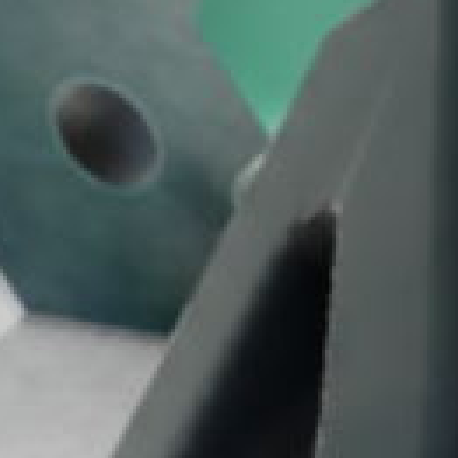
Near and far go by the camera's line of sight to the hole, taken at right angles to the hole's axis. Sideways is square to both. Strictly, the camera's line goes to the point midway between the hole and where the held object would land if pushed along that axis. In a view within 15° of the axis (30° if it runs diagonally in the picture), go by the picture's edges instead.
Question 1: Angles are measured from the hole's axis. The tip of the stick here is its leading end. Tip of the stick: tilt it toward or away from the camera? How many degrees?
Toward, 9°

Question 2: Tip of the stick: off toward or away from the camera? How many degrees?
Away, 9°

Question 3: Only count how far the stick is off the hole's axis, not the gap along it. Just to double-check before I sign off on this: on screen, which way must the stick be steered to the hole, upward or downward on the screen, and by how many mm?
Upward, 9.9 mm

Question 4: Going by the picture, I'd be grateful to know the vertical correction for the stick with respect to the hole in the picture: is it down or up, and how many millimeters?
Up, 9.9 mm

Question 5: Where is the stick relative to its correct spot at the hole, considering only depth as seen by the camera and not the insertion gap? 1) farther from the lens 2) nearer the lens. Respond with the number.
1

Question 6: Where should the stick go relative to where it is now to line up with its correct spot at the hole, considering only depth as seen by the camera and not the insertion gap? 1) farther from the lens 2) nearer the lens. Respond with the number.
2

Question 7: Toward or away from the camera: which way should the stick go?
Toward the camera
